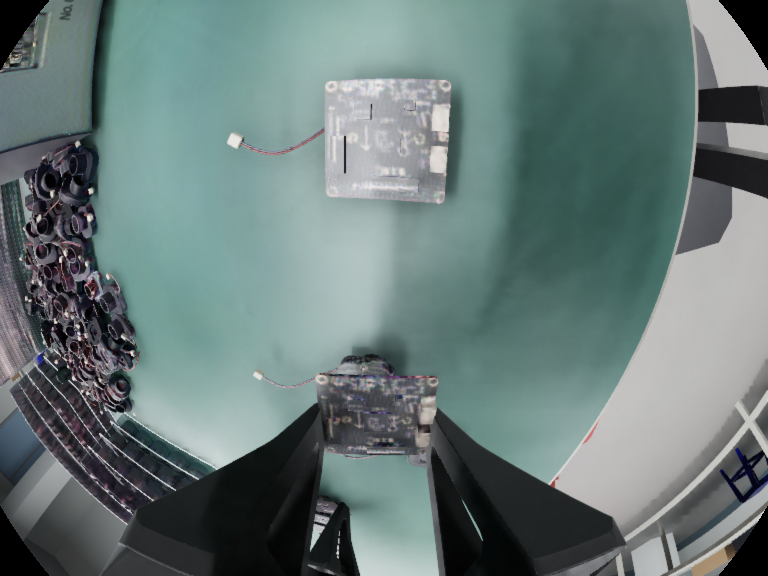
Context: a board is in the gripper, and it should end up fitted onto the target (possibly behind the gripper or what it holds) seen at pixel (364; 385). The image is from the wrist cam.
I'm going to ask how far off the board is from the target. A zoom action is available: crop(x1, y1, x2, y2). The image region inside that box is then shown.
crop(300, 260, 530, 490)
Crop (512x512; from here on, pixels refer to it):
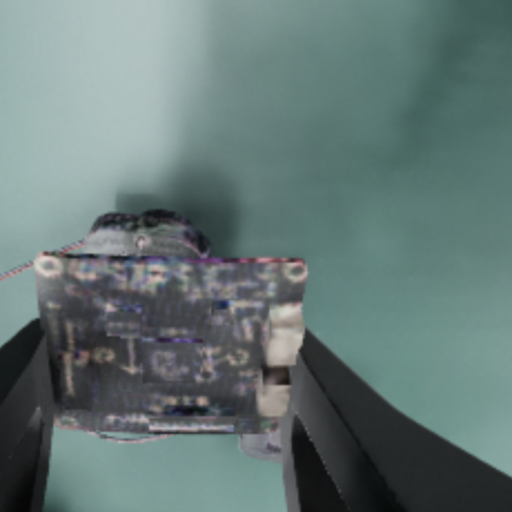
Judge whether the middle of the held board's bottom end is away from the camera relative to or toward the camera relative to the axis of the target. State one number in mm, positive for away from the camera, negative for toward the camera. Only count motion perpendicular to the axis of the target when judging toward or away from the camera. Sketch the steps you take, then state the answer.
Leading end at (168, 350), target at (144, 279)
Gap along the axis ≈ 28.2 mm
Pushed straight on, it lands at (201, 236)
Its miss has a component of 58.2 px toward the camera
Scale that way ≈ 3.7 px/mm
Offset = 58.2 / 3.7 = 15.7 mm
=> -15.7
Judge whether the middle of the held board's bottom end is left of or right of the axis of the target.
Right
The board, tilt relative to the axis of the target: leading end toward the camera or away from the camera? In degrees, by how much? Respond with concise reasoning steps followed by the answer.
Leading end at (168, 350)
10 mm back along its center line: (167, 398)
If it were straight, that would be at (153, 400)
The difference has a component of 5.3 px toward the camera
At about 3.82 px/mm, that's 5.3 / 3.82 = 1.4 mm
Its tail end leans asin(1.4 / 10) = 8° that way, so its leading end points away from the camera
=> 8° away
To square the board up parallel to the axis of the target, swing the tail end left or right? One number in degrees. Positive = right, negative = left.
-10
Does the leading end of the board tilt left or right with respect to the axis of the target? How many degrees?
10° left
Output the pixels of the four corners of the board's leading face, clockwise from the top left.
(35, 247), (306, 254), (276, 424), (55, 420)
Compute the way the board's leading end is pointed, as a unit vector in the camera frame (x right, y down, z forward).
[-0.01, -0.35, 0.94]
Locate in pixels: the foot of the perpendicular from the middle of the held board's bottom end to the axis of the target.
(104, 388)
